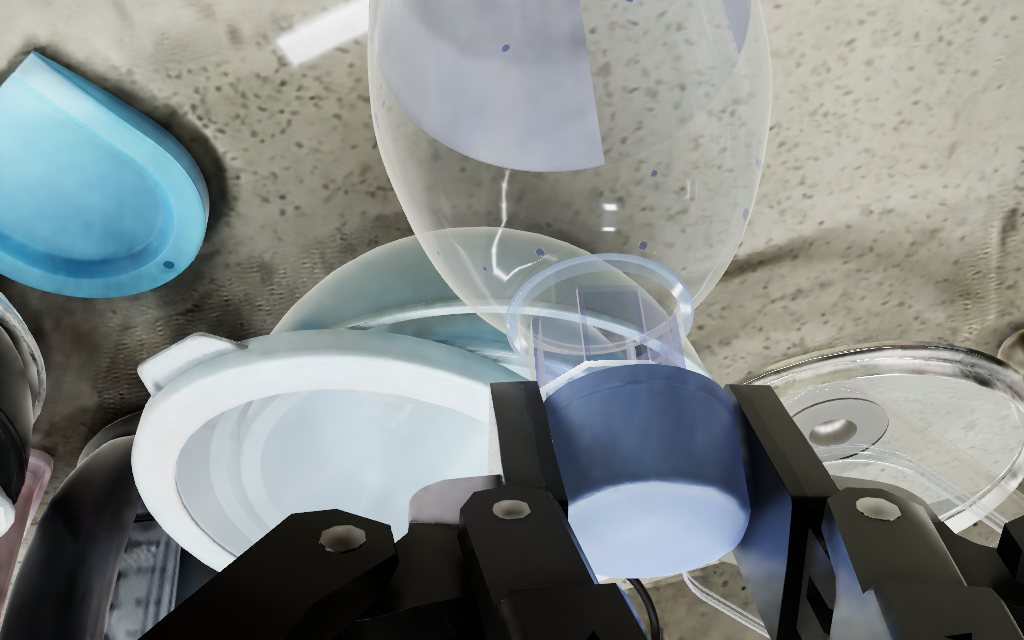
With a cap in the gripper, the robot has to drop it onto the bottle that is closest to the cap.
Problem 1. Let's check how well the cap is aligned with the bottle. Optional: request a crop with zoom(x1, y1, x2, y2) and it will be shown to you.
zoom(470, 240, 780, 550)
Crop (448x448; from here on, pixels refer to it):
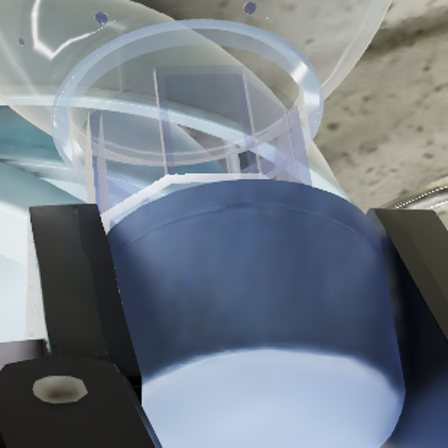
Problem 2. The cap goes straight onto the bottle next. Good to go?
No. Move the cap 3 mm left. Then slide it straight on.
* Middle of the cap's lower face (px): [235, 264]
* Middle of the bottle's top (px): [203, 242]
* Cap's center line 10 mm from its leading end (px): [245, 348]
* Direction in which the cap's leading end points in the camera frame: [-0.03, -0.77, 0.63]
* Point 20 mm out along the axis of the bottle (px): [225, 407]
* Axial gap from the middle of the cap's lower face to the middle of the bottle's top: 4 mm
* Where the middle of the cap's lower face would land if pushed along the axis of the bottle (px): [231, 234]
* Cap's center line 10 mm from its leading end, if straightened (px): [247, 346]
